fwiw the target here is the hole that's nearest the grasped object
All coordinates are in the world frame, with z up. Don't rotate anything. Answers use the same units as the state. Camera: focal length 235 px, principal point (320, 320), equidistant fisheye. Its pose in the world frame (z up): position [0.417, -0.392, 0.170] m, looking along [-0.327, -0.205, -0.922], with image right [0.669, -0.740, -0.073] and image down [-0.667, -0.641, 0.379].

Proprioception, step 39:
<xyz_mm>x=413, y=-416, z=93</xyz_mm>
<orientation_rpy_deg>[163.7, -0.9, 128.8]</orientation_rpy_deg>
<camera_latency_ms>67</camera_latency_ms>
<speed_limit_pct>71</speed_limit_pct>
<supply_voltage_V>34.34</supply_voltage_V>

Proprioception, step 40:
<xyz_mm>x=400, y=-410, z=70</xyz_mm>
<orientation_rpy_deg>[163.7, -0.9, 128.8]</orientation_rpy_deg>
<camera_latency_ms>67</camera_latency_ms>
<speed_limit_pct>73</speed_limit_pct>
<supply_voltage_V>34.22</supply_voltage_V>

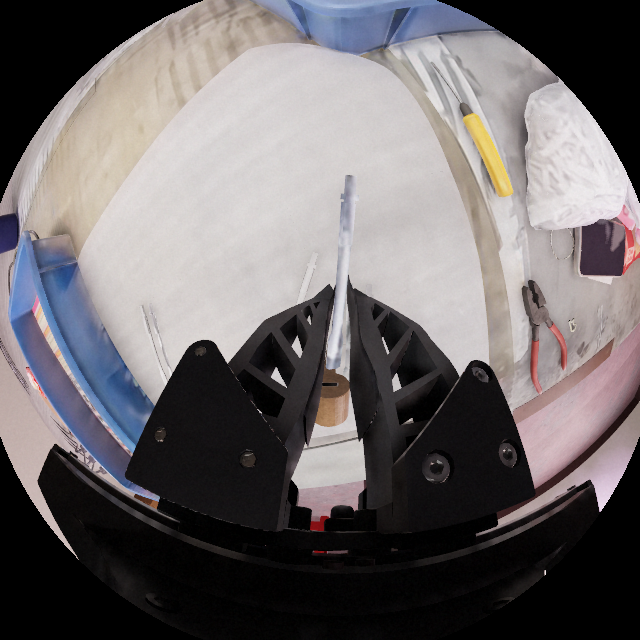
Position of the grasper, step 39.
x=413, y=-416, z=93
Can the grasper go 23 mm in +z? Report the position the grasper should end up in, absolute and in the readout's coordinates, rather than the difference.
x=400, y=-410, z=93
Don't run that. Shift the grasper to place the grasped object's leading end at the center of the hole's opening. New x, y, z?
x=389, y=-417, z=67
